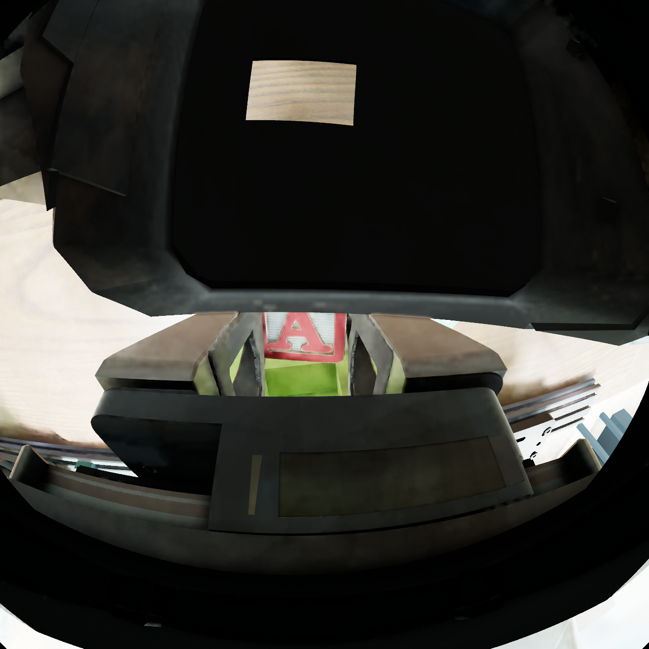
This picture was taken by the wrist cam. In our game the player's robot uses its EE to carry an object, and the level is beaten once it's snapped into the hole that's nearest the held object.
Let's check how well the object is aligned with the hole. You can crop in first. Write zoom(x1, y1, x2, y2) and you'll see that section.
zoom(220, 280, 400, 460)
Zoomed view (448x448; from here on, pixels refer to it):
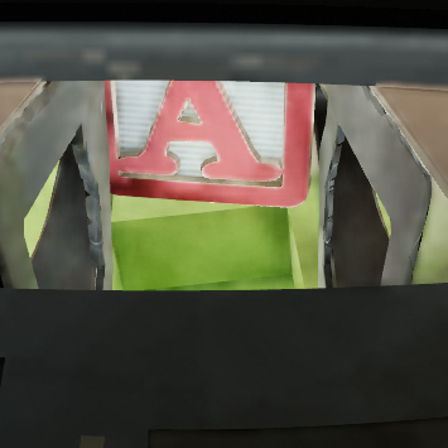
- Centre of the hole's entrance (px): [199, 273]
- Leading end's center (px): [216, 146]
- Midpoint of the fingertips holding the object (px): [211, 39]
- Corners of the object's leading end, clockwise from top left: [145, 95], [312, 104], [305, 210], [100, 195]
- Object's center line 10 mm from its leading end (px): [215, 89]
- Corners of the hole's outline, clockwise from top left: [107, 222], [287, 202], [314, 334], [92, 356]
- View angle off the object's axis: 58 degrees
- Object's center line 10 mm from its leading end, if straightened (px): [208, 89]
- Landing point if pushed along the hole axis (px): [231, 263]
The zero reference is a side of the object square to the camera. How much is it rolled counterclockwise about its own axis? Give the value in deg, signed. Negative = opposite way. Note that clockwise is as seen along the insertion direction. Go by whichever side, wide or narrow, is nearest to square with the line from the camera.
-8
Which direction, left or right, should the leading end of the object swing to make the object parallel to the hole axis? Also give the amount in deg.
Right, 5 degrees
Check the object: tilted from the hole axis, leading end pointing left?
Yes
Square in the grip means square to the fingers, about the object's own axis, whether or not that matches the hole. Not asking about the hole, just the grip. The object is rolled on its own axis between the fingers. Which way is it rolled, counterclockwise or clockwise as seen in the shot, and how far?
Clockwise, 8°
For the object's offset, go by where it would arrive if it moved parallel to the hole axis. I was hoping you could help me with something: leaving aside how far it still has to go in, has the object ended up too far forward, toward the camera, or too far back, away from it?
back
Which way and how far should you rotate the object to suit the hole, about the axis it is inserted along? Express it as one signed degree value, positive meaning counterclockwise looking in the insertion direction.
+10°
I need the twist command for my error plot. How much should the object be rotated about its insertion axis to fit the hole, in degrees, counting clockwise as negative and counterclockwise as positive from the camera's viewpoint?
10°
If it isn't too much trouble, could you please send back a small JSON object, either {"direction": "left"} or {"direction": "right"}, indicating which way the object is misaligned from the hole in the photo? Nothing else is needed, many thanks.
{"direction": "right"}
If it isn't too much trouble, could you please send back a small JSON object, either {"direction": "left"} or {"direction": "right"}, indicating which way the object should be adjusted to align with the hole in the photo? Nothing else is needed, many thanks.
{"direction": "left"}
